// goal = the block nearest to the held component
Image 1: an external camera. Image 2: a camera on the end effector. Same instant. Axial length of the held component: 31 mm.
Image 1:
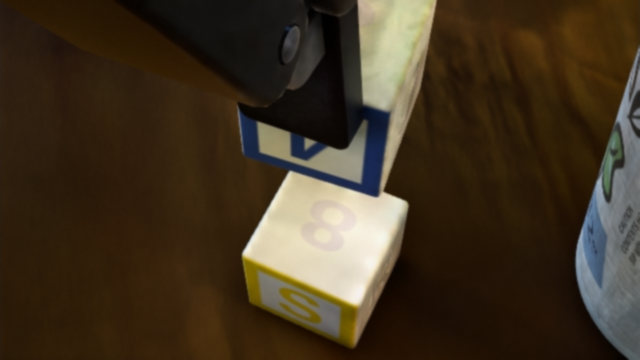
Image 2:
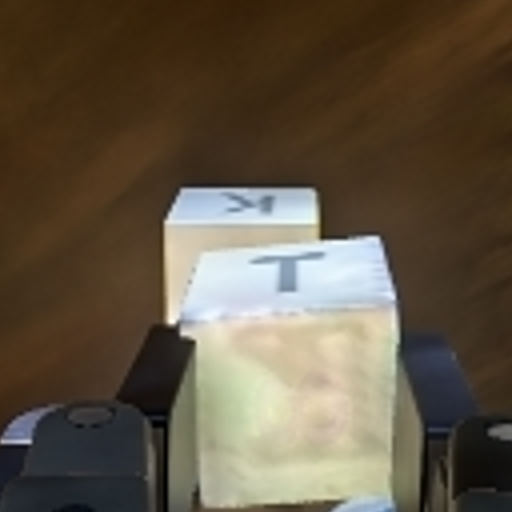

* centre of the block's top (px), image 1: (326, 227)
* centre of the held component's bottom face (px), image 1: (333, 121)
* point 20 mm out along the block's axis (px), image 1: (327, 184)
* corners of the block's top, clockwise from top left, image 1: (297, 153), (411, 200), (359, 308), (239, 255)
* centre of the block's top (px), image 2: (240, 295)
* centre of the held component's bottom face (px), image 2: (295, 328)
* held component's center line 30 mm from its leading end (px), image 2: (296, 405)
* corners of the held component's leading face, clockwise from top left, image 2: (195, 251), (381, 234), (391, 403), (216, 416)
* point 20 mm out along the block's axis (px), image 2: (234, 333)
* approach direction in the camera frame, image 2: [0.06, -0.33, 0.94]
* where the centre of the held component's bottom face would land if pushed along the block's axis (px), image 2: (296, 278)
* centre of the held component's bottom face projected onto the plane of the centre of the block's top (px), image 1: (331, 184)
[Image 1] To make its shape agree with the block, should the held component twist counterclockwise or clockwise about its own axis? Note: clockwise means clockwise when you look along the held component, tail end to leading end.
clockwise
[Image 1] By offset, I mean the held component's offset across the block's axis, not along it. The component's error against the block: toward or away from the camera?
Away
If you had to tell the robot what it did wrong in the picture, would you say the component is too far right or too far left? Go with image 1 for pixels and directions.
I'd say it's too far right.
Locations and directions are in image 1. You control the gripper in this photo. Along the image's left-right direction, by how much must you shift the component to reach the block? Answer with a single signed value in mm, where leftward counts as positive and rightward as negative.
+0.8 mm
